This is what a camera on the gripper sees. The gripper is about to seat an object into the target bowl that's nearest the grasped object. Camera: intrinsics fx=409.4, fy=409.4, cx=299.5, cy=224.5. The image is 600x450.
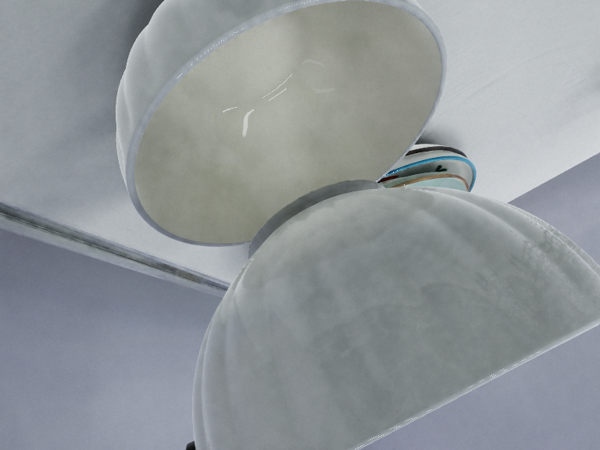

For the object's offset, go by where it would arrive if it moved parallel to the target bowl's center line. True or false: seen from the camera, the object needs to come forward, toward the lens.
True
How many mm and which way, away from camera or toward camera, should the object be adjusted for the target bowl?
8.8 mm toward the camera.
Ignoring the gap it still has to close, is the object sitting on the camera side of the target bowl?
No
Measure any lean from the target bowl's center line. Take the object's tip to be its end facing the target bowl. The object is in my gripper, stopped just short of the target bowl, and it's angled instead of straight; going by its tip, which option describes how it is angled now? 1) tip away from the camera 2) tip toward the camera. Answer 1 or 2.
1
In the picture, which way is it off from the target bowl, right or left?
left
